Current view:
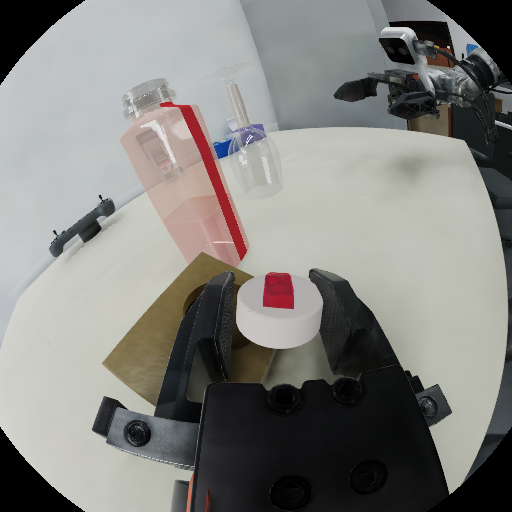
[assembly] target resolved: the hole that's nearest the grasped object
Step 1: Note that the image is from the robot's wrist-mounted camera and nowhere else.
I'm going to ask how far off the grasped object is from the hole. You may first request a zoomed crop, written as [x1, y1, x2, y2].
[140, 210, 400, 470]
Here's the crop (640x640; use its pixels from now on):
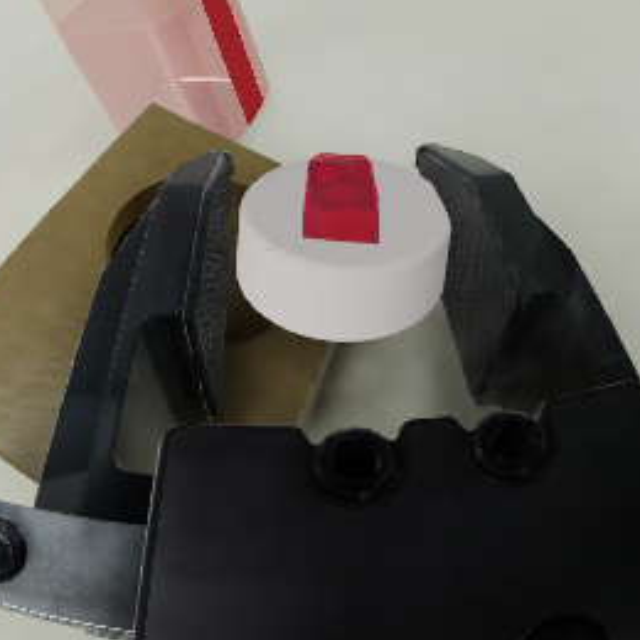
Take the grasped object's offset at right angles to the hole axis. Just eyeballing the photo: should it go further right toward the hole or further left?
It should go further left.
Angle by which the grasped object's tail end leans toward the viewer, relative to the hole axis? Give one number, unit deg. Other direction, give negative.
-16
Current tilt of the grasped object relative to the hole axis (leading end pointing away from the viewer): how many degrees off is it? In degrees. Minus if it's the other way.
-16
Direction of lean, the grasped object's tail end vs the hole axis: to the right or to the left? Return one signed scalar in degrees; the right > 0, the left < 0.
-17
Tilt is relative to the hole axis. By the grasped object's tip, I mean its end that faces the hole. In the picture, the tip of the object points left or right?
right
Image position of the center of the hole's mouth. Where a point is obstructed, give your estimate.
[206, 253]
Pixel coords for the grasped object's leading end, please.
[342, 265]
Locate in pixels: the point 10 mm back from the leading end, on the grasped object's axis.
[345, 223]
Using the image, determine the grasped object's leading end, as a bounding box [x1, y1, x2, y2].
[237, 208, 444, 342]
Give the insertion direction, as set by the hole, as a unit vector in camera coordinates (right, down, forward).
[-0.21, 0.71, 0.67]
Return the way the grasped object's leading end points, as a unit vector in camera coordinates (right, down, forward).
[0.00, 0.92, 0.39]
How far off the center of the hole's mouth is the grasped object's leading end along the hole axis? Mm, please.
10.0 mm
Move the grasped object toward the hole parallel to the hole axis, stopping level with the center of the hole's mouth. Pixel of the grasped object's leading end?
[327, 289]
